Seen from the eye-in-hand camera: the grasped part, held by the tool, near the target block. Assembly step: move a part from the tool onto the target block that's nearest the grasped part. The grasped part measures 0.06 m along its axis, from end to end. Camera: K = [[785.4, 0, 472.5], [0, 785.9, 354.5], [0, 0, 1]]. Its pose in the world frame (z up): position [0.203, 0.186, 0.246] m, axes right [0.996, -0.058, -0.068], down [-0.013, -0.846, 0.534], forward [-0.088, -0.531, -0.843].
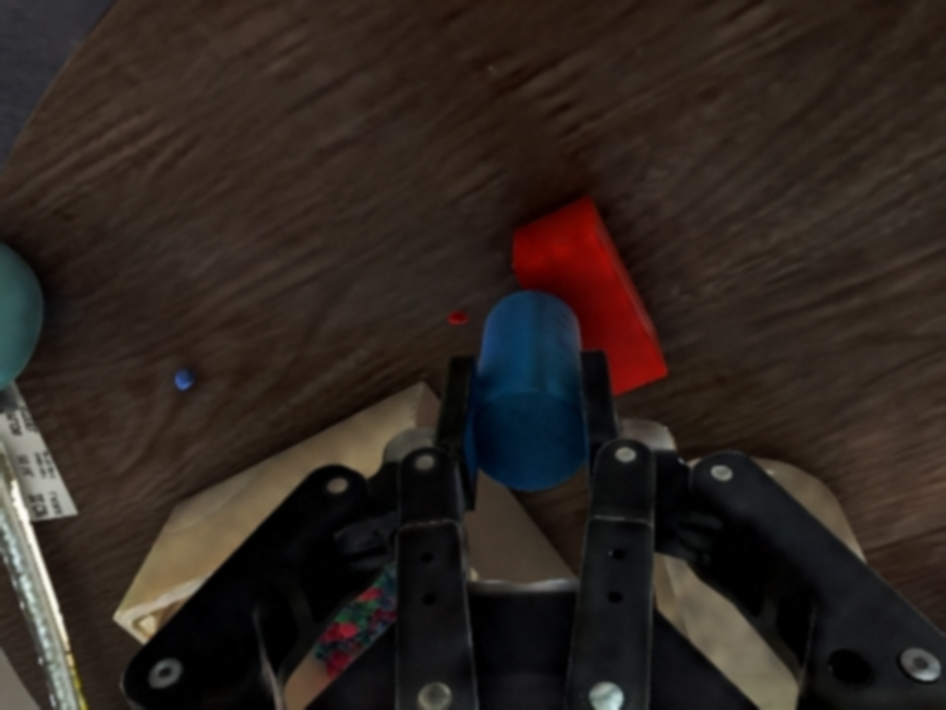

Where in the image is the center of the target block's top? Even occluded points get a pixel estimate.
(592, 324)

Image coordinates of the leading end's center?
(531, 333)

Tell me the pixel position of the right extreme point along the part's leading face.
(579, 330)

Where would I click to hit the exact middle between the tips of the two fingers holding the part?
(527, 379)

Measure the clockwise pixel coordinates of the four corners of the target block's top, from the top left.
(510, 269), (595, 229), (669, 376), (590, 406)

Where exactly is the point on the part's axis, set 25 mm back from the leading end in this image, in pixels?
(530, 373)

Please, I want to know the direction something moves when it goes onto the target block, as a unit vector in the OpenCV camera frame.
[0.07, -0.53, 0.84]

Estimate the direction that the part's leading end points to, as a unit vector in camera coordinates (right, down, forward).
[0.08, -0.47, 0.88]

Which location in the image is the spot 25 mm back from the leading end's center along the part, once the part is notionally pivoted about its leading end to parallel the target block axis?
(531, 378)

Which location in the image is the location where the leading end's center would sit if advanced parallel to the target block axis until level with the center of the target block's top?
(531, 322)

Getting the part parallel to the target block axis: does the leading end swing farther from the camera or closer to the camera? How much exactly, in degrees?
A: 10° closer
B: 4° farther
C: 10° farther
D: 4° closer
D

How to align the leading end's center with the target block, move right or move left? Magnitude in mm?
19 mm right

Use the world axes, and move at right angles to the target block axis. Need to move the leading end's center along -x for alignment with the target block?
No

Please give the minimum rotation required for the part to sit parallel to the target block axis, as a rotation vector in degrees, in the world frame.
[4, 1, 0]

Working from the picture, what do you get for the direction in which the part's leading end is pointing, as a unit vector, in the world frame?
[0.01, -0.07, -1.00]

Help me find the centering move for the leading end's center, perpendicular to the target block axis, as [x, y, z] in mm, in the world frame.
[19.0, -0.9, 0.0]
